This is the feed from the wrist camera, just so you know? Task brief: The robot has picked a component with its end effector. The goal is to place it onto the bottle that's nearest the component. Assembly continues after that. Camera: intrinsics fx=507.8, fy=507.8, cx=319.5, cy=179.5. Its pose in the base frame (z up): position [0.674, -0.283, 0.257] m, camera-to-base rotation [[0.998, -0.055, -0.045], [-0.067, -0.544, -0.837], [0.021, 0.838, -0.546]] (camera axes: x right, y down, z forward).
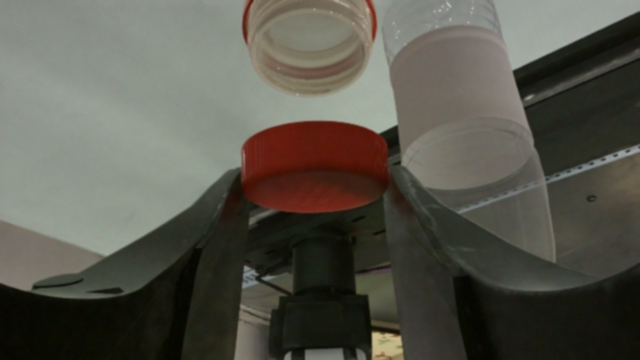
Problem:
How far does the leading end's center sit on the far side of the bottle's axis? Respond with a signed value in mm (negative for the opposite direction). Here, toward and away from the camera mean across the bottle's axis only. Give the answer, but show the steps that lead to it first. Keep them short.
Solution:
Leading end at (314, 152), bottle at (310, 57)
Gap along the axis ≈ 26.4 mm
Pushed straight on, it lands at (312, 82)
Its miss has a component of 24.7 px away from the camera
Scale that way ≈ 2.45 px/mm
Offset = 24.7 / 2.45 = 10.1 mm
Final answer: +10.1
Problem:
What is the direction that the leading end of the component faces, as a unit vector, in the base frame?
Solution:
[0.00, 0.23, -0.97]
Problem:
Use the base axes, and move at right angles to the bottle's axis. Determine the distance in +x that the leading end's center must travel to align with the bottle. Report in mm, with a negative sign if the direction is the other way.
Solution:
0.0
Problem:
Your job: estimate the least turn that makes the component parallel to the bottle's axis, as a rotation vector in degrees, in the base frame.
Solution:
[-13, 0, 0]
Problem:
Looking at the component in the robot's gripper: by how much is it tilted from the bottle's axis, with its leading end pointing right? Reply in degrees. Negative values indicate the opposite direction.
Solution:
-1
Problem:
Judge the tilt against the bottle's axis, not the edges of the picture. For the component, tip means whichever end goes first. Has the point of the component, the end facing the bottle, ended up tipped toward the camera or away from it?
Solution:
Toward the camera
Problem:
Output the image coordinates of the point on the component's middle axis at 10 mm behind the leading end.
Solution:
(315, 186)
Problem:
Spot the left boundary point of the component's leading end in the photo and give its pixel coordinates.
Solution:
(241, 154)
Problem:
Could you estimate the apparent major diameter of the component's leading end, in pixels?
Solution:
146
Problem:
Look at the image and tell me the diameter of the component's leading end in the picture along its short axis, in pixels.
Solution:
57
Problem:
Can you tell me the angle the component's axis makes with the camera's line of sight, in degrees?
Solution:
67
